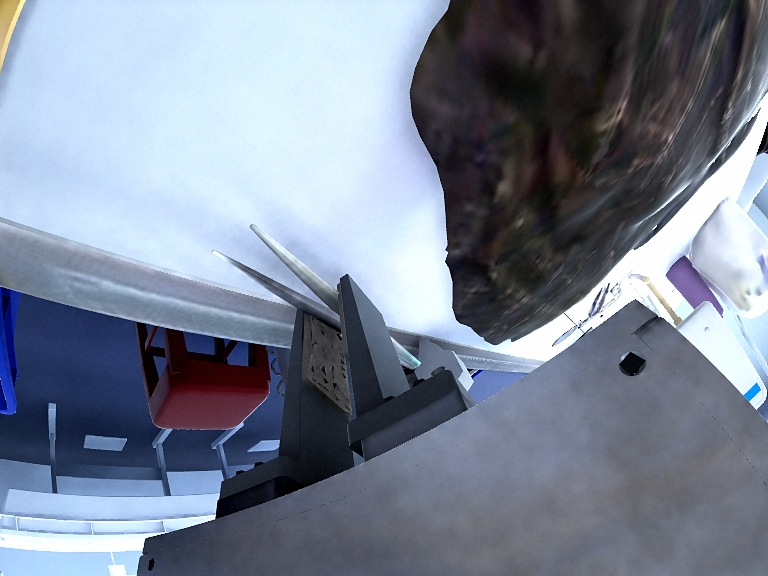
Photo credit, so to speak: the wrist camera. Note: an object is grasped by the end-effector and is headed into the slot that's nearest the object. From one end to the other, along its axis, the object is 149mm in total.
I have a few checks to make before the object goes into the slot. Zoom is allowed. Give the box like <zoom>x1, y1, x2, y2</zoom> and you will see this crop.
<zoom>380, 330, 480, 430</zoom>
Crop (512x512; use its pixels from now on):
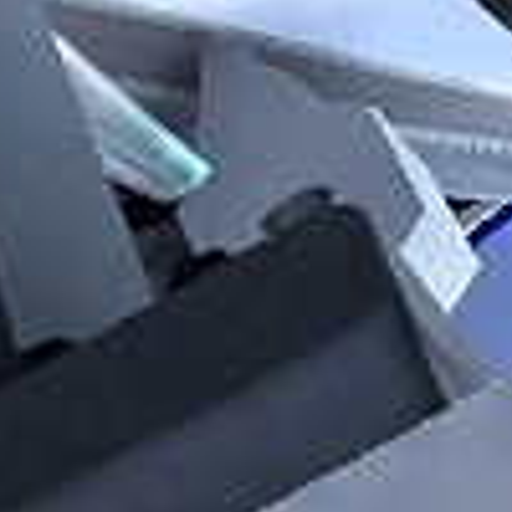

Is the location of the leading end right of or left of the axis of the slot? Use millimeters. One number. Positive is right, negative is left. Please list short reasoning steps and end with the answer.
Leading end at x=184, y=185, slot at x=297, y=210
Gap along the axis ≈ 24.3 mm
Pushed straight in, it lands at x=241, y=223
Its miss has a component of 56.4 px left
Scale that way ≈ 7.31 px/mm
Offset = 56.4 / 7.31 = 7.7 mm
Answer: -7.7

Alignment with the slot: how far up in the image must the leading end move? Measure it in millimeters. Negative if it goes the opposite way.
0.9

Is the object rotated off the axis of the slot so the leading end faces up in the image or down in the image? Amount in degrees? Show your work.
Leading end at x=184, y=185
20 mm back along its center line: x=118, y=142
If it were straight, that would be at x=128, y=148
The difference has a component of 7.4 px up in the image
At about 8.65 px/mm, that's 7.4 / 8.65 = 0.9 mm
Its tail end leans asin(0.9 / 20) = 3° that way, so its leading end points down in the image
Answer: 3° down
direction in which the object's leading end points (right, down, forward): [0.45, 0.43, 0.79]
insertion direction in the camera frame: [0.39, 0.40, 0.83]
